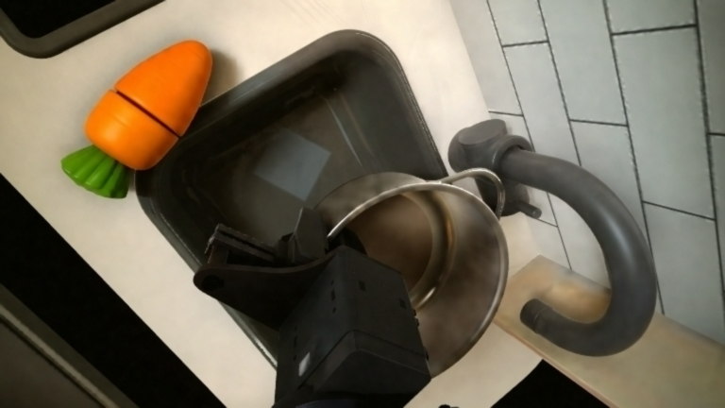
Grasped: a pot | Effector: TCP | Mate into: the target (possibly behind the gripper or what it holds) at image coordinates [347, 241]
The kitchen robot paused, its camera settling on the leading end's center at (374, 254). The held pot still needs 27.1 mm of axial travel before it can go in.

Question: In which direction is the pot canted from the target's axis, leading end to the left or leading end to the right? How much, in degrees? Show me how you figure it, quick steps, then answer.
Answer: Leading end at (374, 254)
50 mm back along its center line: (411, 293)
If it were straight, that would be at (414, 287)
The difference has a component of 3.6 px to the left
At about 1.69 px/mm, that's 3.6 / 1.69 = 2.1 mm
Its rear end leans asin(2.1 / 50) = 2° that way, so its leading end points to the right
Answer: 2 degrees right

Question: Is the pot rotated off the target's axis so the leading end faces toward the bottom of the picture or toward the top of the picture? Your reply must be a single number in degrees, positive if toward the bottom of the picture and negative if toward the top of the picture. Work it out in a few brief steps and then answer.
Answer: Leading end at (374, 254)
50 mm back along its center line: (411, 293)
If it were straight, that would be at (414, 287)
The difference has a component of 5.1 px toward the bottom of the picture
At about 1.72 px/mm, that's 5.1 / 1.72 = 3.0 mm
Its rear end leans asin(3.0 / 50) = 3° that way, so its leading end points toward the top of the picture
Answer: -3
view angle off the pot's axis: 34 degrees
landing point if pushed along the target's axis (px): (357, 240)
